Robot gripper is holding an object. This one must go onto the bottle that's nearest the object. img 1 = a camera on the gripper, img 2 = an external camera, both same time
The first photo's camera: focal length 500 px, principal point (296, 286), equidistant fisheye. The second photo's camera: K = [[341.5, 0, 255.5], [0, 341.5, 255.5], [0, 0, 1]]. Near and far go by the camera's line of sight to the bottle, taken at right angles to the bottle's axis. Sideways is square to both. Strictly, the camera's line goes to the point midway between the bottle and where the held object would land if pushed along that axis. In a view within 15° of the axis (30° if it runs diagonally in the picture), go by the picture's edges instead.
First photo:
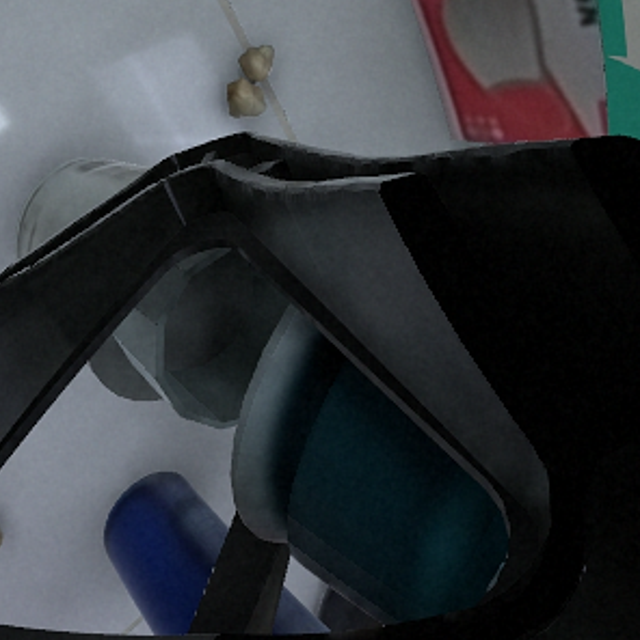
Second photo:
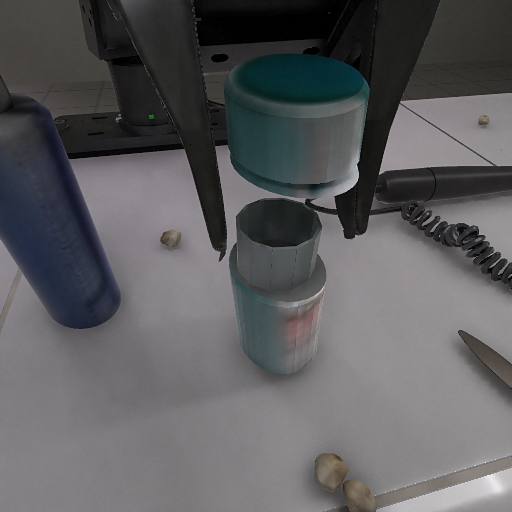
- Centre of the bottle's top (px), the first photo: (248, 338)
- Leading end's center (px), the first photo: (371, 384)
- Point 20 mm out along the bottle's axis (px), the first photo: (339, 394)
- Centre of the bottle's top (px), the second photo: (278, 221)
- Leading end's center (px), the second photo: (292, 160)
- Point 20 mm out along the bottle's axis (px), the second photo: (281, 170)
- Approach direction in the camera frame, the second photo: [-0.01, 0.73, 0.68]
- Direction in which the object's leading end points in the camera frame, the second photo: [-0.01, 0.73, 0.69]
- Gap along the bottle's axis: 25 mm
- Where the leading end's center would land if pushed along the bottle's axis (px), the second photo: (286, 224)
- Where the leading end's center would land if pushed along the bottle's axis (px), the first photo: (251, 317)

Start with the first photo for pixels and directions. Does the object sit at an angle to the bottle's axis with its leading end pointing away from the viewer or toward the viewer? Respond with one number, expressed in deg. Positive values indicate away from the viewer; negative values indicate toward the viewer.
0

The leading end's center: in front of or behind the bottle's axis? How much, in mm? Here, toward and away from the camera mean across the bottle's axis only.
In front, 2 mm

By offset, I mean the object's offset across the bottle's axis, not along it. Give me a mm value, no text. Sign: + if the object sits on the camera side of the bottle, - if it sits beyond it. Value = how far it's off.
2

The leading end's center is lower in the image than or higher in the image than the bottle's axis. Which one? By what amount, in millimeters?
Higher, 3 mm

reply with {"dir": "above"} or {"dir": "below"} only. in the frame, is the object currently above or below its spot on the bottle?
{"dir": "above"}

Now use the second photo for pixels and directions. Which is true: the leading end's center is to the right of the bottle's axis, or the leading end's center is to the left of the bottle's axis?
Right

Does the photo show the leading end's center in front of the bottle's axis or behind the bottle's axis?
In front
